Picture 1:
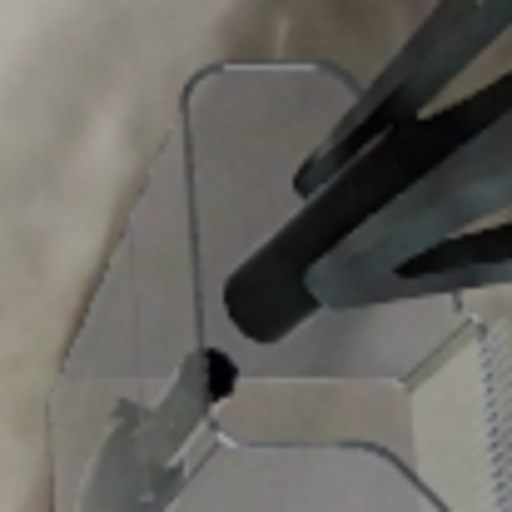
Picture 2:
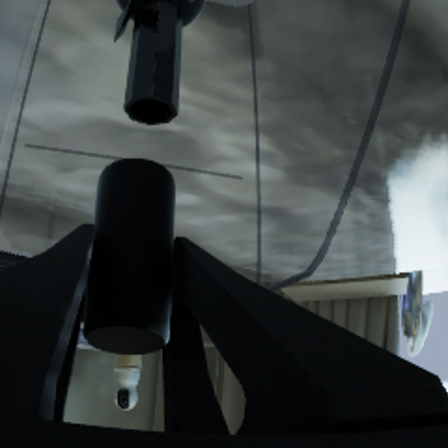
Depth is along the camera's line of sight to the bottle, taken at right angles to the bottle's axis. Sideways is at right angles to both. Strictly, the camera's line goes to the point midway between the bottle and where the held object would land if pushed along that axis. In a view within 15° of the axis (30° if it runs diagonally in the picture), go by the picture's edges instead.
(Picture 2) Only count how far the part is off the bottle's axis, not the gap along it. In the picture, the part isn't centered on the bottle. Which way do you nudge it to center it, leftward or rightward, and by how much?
Rightward, 2.2 mm
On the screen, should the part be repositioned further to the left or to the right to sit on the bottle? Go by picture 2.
It should be repositioned further to the right.
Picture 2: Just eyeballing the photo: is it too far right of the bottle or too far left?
It's too far left.
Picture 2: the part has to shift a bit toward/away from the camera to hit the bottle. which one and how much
away, 2.5 mm
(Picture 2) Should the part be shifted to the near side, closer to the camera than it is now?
No
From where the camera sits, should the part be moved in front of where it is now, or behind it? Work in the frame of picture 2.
behind
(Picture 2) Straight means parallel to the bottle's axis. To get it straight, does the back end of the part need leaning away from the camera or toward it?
Away from the camera
